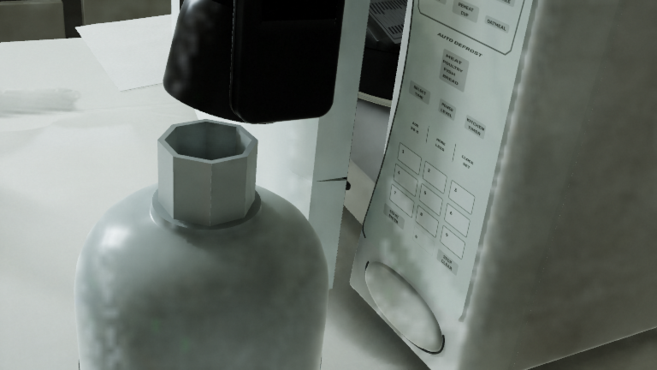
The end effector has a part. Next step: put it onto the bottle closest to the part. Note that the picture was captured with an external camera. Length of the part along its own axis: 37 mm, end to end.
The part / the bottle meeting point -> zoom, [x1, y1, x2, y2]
[100, 20, 310, 230]
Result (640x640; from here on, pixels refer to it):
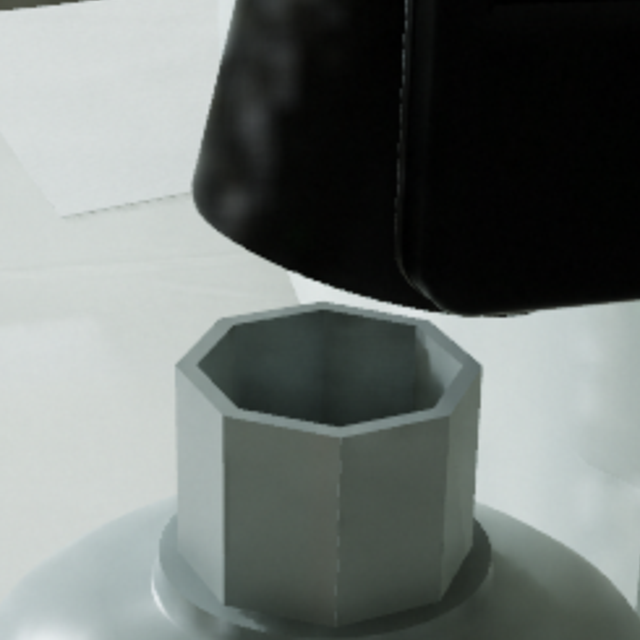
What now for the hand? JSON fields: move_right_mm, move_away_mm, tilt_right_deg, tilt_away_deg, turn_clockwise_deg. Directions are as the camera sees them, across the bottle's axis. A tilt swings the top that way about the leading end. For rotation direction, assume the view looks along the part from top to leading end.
{"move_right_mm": -2.9, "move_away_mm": -1.9, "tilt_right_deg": -13, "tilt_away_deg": -8, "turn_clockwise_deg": 0}
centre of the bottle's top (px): (331, 365)
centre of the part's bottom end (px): (374, 250)
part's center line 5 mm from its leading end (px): (391, 186)
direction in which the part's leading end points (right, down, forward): [-0.31, 0.89, 0.33]
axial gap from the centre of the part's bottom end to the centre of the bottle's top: 9 mm
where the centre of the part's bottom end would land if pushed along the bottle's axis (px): (370, 355)
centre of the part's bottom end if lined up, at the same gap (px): (333, 258)
